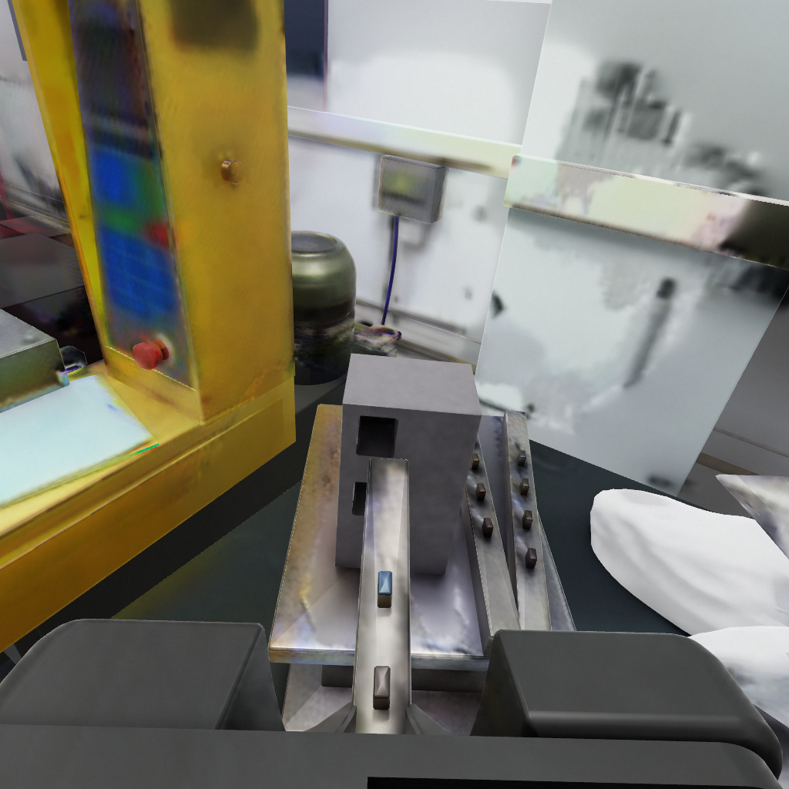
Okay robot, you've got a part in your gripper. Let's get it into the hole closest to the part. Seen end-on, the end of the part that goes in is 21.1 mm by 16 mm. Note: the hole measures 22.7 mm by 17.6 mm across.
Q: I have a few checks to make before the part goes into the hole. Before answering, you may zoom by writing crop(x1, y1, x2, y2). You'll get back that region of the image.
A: crop(240, 320, 540, 620)
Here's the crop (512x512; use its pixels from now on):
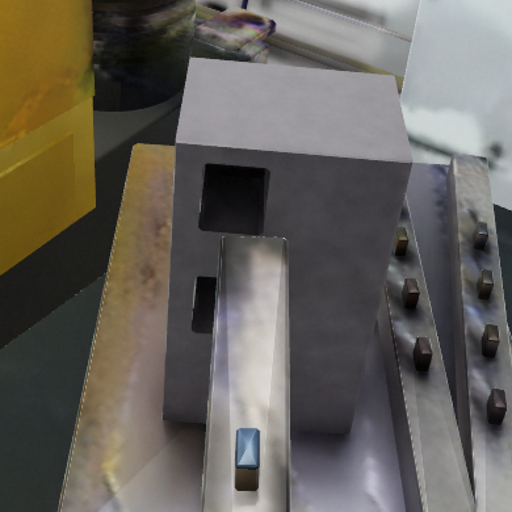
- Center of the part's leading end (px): [253, 264]
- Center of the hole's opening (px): [233, 200]
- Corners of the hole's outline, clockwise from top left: [202, 162], [271, 168], [262, 235], [198, 230]
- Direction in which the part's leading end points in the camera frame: [0.01, -0.63, 0.77]
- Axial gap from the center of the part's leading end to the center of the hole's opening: 25 mm
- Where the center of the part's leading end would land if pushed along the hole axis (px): [255, 200]
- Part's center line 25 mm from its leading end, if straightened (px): [250, 342]
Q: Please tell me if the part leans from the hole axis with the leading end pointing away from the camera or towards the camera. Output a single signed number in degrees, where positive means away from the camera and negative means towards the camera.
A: -6
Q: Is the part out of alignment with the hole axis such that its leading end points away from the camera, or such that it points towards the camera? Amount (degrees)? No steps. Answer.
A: 6° towards
